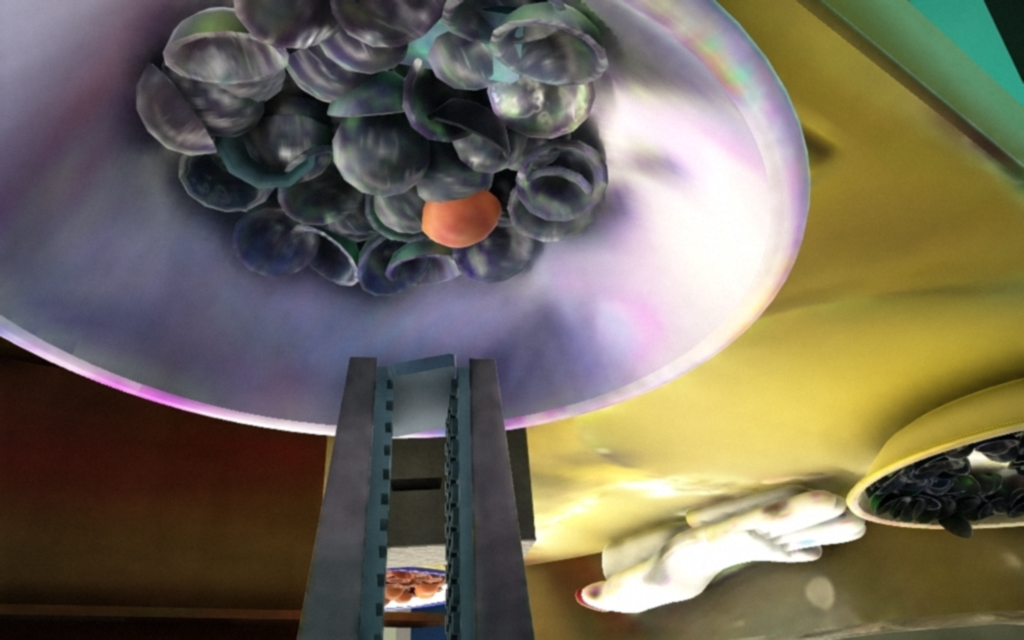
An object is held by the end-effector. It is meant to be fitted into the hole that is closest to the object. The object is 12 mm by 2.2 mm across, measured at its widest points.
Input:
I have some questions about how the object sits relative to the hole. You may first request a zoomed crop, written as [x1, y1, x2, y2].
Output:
[340, 300, 570, 530]
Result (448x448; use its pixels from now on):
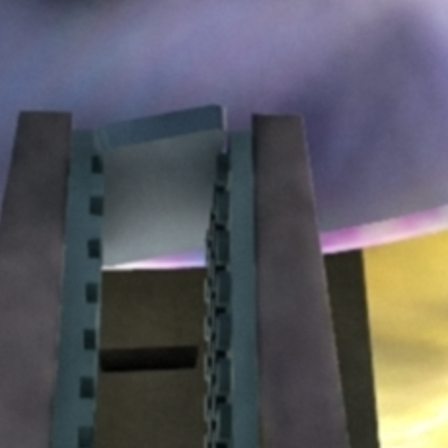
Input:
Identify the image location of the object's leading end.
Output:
(151, 250)
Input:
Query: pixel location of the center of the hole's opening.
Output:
(148, 359)
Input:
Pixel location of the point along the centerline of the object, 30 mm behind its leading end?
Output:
(161, 144)
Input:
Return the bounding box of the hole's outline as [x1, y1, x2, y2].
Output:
[97, 345, 198, 372]
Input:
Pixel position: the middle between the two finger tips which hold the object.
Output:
(157, 208)
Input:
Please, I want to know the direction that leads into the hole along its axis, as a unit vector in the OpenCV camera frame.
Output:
[-0.12, 0.46, 0.88]
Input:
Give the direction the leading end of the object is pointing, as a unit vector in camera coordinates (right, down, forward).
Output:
[-0.14, 0.45, 0.88]
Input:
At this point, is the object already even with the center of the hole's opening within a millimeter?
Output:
no
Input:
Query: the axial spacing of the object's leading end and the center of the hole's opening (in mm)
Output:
31.9 mm
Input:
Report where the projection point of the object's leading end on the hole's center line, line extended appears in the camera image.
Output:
(150, 278)
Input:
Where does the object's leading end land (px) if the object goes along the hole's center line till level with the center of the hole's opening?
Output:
(149, 334)
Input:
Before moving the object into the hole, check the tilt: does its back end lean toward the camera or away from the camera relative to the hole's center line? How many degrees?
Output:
toward, 1°
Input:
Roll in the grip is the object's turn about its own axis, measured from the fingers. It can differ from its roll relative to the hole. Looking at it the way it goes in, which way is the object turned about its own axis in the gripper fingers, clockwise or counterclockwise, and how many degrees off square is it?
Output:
13° counterclockwise
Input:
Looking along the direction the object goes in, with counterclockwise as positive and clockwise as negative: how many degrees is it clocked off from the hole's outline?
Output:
11°
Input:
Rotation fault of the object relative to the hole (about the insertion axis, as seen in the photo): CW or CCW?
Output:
CCW
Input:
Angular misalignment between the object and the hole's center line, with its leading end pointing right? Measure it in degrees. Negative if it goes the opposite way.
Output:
-1
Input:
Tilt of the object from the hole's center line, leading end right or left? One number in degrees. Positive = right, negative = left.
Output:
-1
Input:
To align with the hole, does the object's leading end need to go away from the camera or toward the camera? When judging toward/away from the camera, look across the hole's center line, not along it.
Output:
toward
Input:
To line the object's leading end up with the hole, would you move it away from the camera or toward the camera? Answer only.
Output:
toward
